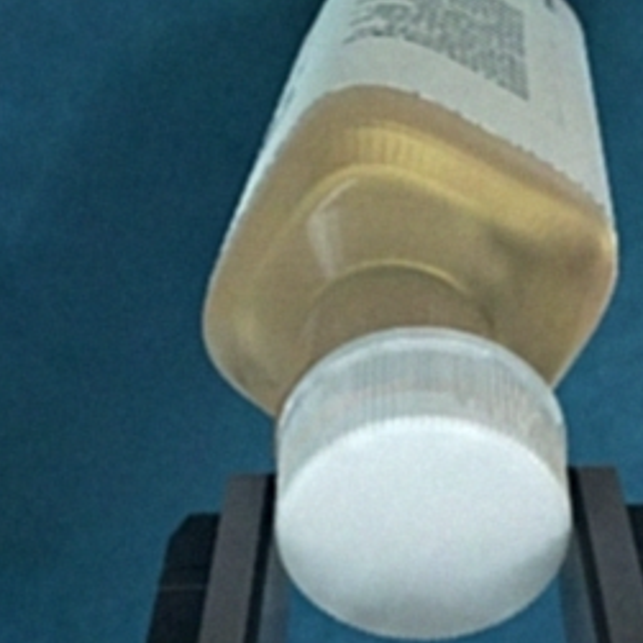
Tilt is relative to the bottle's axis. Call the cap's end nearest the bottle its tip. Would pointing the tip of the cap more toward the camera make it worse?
Yes

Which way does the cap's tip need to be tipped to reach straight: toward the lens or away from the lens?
Away from the lens, by 5°.

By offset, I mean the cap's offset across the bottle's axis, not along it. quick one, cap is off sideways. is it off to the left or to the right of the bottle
to the right

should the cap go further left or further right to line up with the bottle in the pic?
further left

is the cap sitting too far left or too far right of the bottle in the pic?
too far right

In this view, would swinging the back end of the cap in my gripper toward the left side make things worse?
No

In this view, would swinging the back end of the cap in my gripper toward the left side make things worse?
No

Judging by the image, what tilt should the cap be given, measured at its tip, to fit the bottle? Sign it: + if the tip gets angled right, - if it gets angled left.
4°

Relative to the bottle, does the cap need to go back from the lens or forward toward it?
Back from the lens, 5 mm.

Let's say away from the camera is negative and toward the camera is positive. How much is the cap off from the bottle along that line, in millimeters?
+5 mm

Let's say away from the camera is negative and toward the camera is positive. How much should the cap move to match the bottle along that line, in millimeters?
-5 mm
